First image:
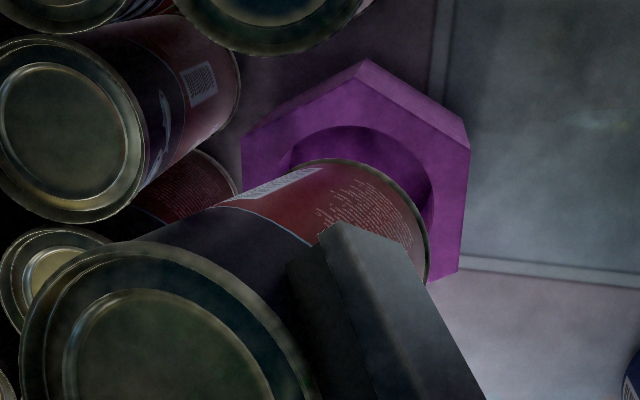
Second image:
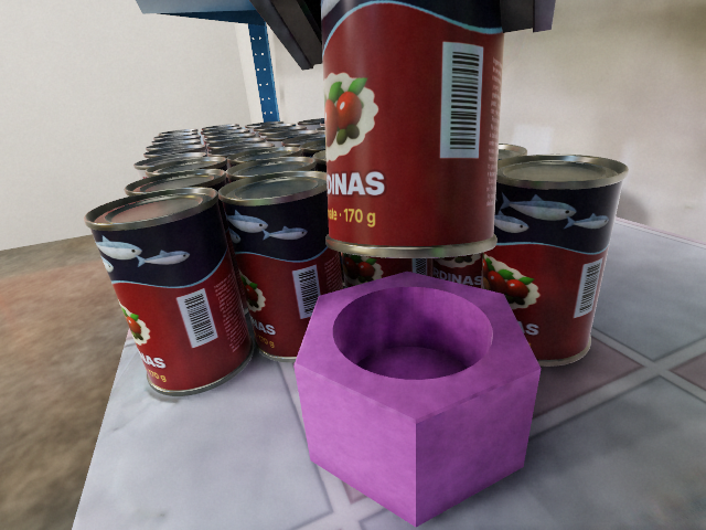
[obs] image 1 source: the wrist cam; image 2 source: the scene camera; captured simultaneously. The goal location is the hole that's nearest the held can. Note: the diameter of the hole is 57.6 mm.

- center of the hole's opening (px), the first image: [350, 206]
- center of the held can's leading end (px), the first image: [337, 249]
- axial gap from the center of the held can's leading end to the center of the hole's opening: 33 mm
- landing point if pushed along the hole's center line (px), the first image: [350, 207]
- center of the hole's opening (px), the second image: [410, 324]

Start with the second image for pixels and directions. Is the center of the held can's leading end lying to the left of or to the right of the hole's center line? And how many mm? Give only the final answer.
0 mm
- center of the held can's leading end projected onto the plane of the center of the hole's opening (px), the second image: [409, 325]
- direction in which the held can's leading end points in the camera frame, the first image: [0.35, -0.21, 0.91]

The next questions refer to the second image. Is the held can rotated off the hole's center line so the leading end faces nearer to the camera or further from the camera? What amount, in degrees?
13.6° nearer

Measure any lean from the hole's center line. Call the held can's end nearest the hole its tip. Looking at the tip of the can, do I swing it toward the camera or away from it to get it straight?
Away
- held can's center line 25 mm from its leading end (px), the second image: [409, 165]
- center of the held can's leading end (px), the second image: [408, 242]
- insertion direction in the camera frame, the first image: [0.16, -0.36, 0.92]
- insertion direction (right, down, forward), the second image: [0.07, 0.90, 0.43]
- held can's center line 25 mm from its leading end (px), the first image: [306, 278]
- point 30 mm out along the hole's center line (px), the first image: [338, 244]

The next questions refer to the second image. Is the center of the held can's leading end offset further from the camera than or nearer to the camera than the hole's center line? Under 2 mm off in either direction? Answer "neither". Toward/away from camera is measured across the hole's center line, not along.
neither
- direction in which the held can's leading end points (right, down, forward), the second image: [0.02, 0.98, 0.21]
